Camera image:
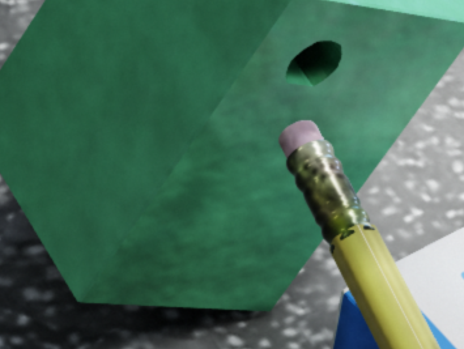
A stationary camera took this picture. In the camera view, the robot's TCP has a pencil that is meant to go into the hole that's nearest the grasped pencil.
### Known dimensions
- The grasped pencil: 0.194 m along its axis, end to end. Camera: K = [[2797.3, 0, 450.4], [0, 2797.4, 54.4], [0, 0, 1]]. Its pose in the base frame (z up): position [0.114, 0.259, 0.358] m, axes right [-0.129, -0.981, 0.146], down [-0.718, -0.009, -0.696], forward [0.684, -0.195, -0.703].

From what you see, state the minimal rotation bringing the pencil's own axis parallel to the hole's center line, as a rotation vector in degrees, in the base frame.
[-3, 8, 3]

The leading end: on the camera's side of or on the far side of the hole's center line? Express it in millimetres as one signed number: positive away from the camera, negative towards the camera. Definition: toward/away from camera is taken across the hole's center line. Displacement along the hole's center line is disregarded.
+0.9

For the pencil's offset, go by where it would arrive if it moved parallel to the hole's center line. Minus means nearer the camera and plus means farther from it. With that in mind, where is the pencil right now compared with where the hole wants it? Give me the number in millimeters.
+0.9 mm

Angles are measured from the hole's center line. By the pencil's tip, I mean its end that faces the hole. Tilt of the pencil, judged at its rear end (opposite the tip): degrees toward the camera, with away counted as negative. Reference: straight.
-7°

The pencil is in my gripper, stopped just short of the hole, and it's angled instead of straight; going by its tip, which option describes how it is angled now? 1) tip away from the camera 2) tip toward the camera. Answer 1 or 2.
2

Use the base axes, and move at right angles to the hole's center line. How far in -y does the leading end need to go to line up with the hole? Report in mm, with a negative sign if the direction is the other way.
+5.9

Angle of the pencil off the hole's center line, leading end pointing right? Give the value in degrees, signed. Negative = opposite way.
+6

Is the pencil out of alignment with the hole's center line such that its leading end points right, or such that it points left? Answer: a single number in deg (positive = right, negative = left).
+6

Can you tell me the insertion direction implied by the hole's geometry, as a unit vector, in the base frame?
[0.92, 0.39, 0.00]

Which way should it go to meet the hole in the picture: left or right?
Right
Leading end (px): [295, 130]
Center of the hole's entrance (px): [313, 65]
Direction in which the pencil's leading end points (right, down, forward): [-0.44, -0.77, 0.46]
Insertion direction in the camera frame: [-0.50, -0.66, 0.55]
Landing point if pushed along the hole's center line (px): [273, 98]
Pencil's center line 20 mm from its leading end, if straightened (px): [360, 224]
